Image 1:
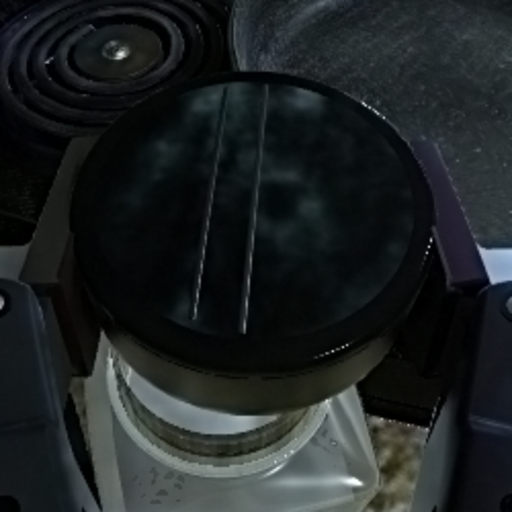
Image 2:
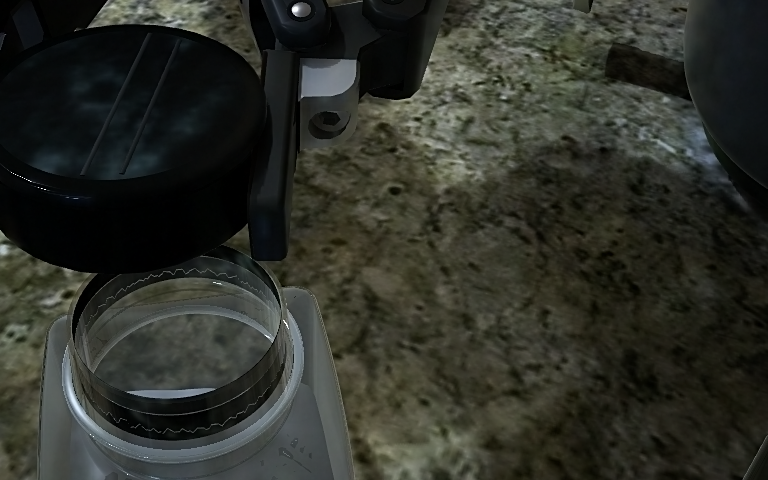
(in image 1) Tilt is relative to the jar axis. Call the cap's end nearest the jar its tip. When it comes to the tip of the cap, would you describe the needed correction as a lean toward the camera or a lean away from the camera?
Toward
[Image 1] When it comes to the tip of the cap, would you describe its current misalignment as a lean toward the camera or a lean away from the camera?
Away
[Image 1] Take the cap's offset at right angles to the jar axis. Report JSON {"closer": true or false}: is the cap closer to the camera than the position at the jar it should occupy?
{"closer": true}
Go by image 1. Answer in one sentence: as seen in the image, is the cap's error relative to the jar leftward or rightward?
Its error is rightward.
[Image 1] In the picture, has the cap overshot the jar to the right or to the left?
It has overshot to the right.
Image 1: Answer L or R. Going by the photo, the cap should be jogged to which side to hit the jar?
L
